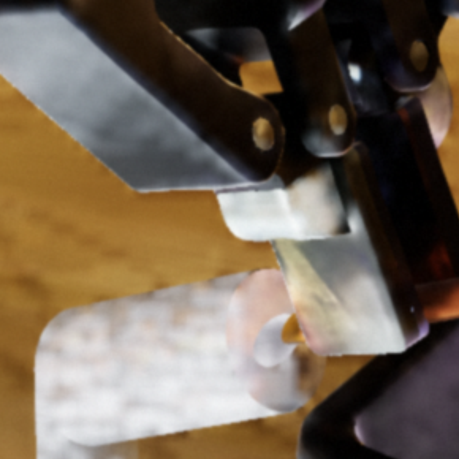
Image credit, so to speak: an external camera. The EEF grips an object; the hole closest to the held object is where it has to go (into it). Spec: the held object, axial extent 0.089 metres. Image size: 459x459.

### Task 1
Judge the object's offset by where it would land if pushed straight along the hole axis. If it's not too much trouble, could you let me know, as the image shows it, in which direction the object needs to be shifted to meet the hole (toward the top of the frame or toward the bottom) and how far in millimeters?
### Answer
Toward the bottom of the frame, 1.8 mm

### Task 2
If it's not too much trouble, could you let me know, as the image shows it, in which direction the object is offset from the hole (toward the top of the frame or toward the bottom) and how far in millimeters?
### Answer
Toward the top of the frame, 1.8 mm

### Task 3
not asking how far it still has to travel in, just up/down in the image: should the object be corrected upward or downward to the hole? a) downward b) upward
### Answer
a

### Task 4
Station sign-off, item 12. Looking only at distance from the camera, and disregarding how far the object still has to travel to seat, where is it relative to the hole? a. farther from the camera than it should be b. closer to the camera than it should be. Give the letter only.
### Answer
a

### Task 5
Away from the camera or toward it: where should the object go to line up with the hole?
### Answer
Toward it

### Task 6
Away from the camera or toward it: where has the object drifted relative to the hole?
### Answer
Away from it
